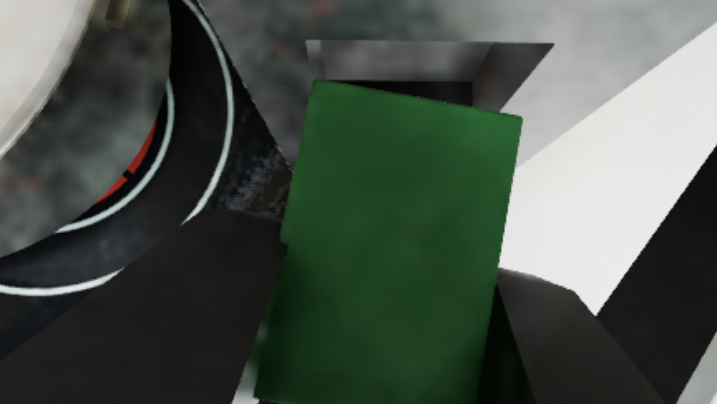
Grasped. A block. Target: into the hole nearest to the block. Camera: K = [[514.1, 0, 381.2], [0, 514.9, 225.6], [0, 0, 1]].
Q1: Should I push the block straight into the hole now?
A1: Not yet. Swing the block's back end 11.5° right, pivoting on its leading end. Turn it 3.1° clockwise, as seen from its back end. Then push it straight in.

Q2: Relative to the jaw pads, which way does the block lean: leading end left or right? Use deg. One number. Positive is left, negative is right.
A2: +1.3

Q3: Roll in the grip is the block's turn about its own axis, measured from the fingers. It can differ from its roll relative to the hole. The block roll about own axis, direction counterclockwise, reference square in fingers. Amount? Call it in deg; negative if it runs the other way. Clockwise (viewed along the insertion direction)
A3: +7.0

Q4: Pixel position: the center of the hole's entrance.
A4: (412, 105)

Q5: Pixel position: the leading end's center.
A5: (409, 139)

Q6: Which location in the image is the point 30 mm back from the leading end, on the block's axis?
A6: (373, 332)

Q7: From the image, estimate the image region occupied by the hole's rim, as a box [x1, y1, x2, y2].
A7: [305, 39, 556, 143]

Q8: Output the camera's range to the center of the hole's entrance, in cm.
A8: 8.3 cm

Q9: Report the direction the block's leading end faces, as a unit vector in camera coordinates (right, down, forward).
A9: [0.19, -0.98, 0.10]

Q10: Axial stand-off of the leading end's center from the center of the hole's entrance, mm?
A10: 5.5 mm

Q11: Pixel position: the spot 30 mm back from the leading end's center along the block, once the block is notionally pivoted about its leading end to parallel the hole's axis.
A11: (413, 335)

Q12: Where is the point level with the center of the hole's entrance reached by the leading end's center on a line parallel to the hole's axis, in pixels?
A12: (409, 106)

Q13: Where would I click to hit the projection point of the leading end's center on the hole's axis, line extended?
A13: (412, 139)
